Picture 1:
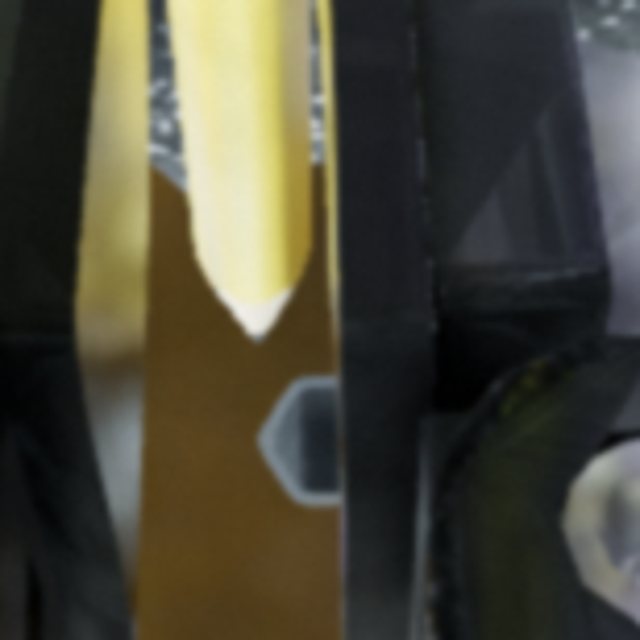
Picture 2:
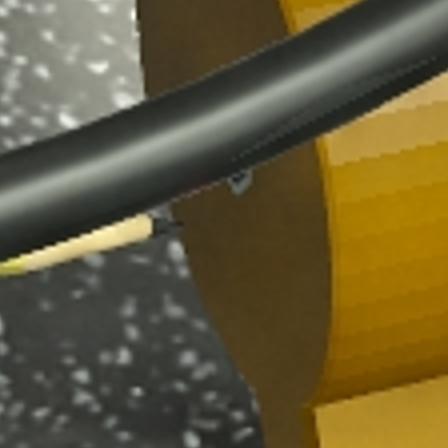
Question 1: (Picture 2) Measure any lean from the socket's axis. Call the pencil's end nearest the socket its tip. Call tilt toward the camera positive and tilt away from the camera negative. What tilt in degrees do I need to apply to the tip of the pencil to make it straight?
+10°

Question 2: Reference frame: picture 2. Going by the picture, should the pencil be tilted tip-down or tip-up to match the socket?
tip-up

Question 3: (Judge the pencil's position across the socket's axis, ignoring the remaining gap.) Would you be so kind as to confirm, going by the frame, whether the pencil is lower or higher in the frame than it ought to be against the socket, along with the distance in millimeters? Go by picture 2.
Lower, 7 mm

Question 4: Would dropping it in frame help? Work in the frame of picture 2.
No

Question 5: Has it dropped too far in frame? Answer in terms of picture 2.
Yes
